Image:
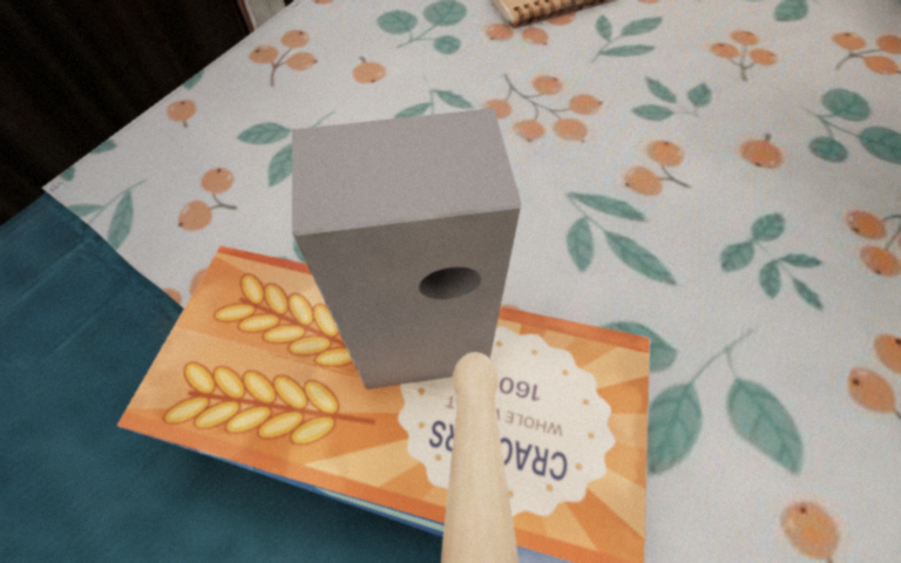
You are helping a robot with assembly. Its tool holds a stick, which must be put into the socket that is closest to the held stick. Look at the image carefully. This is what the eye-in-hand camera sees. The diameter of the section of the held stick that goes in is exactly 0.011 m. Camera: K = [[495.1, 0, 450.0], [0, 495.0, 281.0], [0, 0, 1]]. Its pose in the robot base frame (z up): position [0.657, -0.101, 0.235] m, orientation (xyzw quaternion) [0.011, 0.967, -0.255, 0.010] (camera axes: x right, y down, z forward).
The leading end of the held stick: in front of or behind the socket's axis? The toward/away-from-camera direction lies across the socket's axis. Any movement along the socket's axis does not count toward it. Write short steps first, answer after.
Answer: Leading end at [474, 355], socket at [450, 284]
Gap along the axis ≈ 18.5 mm
Pushed straight in, it lands at [462, 292]
Its miss has a component of 10.4 px away from the viewer
Scale that way ≈ 1.79 px/mm
Offset = 10.4 / 1.79 = 5.8 mm
So: behind
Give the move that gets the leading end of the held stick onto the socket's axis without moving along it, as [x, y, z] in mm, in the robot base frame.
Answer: [3.3, 0.5, 5.6]
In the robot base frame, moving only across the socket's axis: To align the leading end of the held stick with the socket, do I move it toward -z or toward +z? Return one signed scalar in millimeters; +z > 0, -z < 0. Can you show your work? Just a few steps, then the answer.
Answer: Move to the right ≈ -2.9 mm, along [-0.99, -0.14, 0.07]
Move away from the viewer ≈ -5.8 mm, along [-0.07, -0.01, -1.00]
z: -2.9 × 0.07 + -5.8 × -1.0 = 5.6 mm
So: +5.6
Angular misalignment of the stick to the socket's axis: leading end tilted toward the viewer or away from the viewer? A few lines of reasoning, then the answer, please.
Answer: If it were straight, the stick would be seen about 70° from end-on
It's seen about 53° from end-on
Its rear end leans 70 - 53 = 17° toward the viewer, so its leading end points away from the viewer
So: away
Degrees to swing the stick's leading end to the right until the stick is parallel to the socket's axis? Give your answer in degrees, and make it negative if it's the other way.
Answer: -8
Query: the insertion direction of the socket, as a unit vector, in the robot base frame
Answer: [0.14, -0.99, 0.00]
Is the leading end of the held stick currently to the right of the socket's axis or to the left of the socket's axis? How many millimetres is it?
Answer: 2.9 mm right
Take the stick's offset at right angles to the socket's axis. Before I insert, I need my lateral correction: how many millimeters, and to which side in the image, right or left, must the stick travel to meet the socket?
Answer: 2.9 mm, left
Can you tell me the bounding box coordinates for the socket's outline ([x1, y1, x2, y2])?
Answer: [419, 267, 481, 299]
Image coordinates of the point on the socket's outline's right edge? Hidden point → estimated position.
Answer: [481, 278]
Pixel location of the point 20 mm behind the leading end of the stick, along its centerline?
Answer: [476, 428]
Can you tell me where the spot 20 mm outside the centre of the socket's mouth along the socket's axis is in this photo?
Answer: [462, 355]
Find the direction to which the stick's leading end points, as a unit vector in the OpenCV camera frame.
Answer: [0.02, -0.70, 0.71]
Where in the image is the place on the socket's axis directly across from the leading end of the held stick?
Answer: [461, 349]
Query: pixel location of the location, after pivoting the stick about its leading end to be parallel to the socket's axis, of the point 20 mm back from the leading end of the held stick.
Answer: [490, 435]
